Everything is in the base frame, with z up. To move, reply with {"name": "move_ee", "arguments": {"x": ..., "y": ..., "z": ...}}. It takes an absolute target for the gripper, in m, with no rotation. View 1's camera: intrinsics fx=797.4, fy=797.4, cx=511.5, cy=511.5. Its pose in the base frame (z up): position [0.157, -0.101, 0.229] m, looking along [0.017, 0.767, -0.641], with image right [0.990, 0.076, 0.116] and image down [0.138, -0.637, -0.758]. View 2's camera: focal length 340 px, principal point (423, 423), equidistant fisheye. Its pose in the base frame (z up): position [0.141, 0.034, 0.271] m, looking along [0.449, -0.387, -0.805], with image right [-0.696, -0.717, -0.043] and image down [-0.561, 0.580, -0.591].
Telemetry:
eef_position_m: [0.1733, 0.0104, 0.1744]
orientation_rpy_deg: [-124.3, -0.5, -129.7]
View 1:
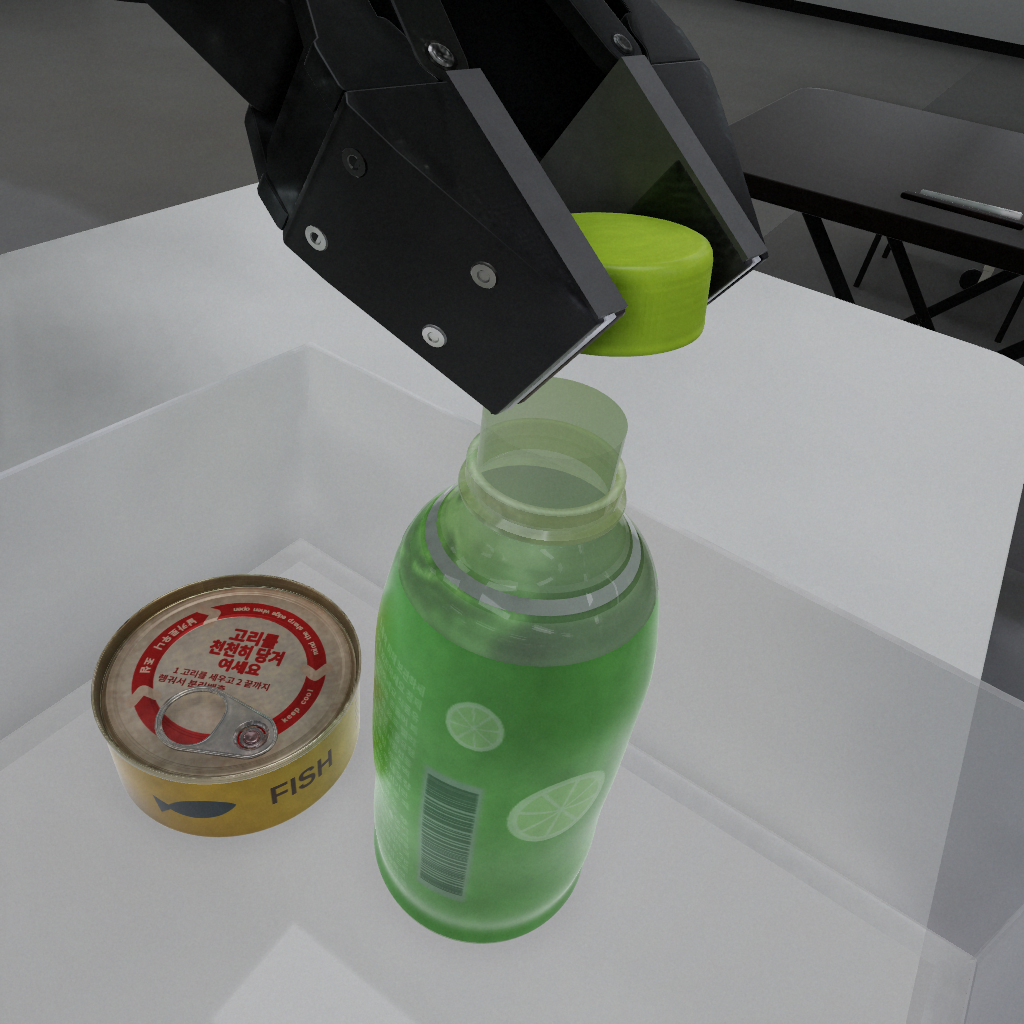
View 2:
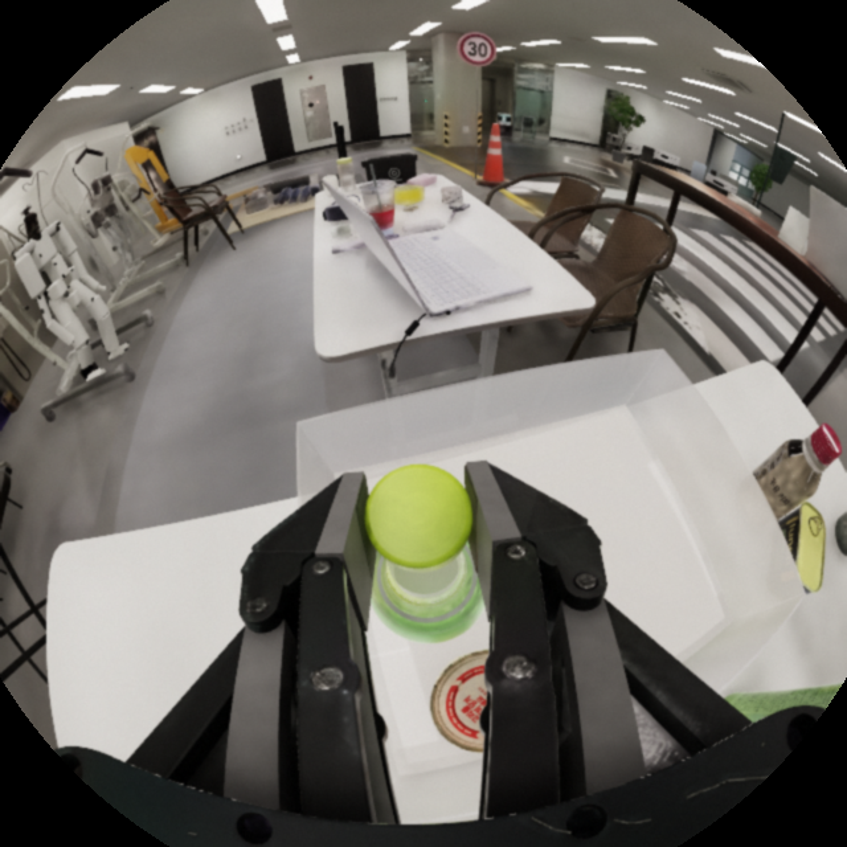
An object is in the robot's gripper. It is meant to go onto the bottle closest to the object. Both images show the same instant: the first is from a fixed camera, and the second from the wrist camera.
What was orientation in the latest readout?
[-124.3, -0.5, -129.7]
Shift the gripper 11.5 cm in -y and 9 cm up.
{"name": "move_ee", "arguments": {"x": 0.1733, "y": -0.1046, "z": 0.2644}}
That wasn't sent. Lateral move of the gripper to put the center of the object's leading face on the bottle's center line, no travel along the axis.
{"name": "move_ee", "arguments": {"x": 0.1687, "y": 0.0143, "z": 0.1744}}
